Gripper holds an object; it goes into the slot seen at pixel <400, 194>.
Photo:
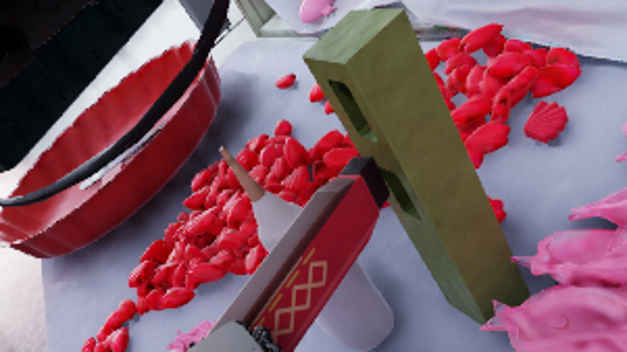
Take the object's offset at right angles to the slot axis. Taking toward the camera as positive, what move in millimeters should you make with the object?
-9.6 mm
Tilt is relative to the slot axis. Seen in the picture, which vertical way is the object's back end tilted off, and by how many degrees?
Down, 10.8°
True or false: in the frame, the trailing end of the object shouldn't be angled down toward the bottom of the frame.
True
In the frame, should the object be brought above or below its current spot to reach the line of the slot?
Below
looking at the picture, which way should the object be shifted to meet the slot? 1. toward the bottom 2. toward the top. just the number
1
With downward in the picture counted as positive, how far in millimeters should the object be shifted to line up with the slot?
+8.9 mm
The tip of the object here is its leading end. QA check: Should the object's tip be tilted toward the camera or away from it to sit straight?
The tip should be tilted 20.2° toward the camera.
